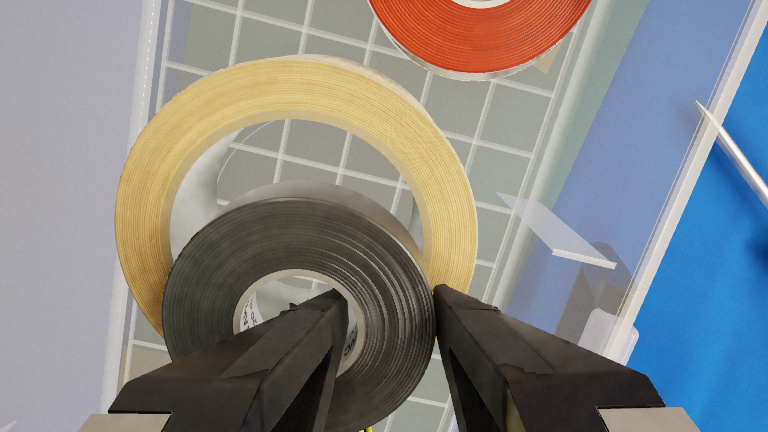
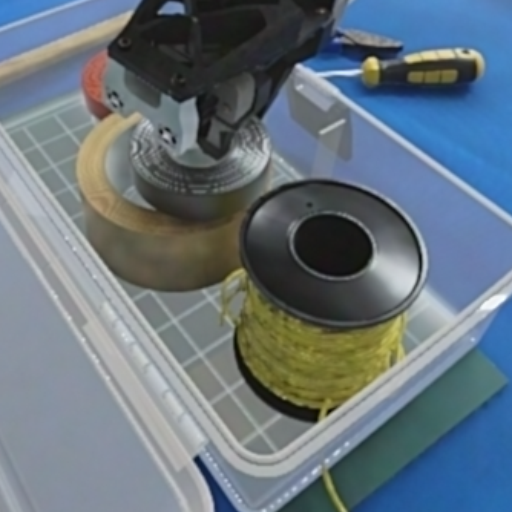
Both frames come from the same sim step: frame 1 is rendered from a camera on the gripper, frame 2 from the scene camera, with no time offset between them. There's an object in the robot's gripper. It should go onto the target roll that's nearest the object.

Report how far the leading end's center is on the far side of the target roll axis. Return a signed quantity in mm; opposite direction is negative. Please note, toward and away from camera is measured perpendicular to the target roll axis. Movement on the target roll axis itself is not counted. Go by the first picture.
15.2
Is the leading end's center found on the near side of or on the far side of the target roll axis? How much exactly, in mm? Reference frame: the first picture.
far side, 15.2 mm
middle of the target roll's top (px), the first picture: (297, 246)
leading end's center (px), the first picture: (308, 298)
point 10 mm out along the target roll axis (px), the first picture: (292, 259)
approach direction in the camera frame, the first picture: [-0.01, -0.31, 0.95]
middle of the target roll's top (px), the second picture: (174, 159)
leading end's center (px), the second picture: (200, 168)
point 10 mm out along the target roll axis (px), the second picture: (174, 146)
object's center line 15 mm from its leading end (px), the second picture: (200, 148)
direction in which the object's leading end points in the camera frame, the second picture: [0.02, 0.75, 0.66]
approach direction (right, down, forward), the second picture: [0.01, 0.76, 0.66]
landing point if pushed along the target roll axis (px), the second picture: (200, 170)
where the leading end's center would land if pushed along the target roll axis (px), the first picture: (308, 296)
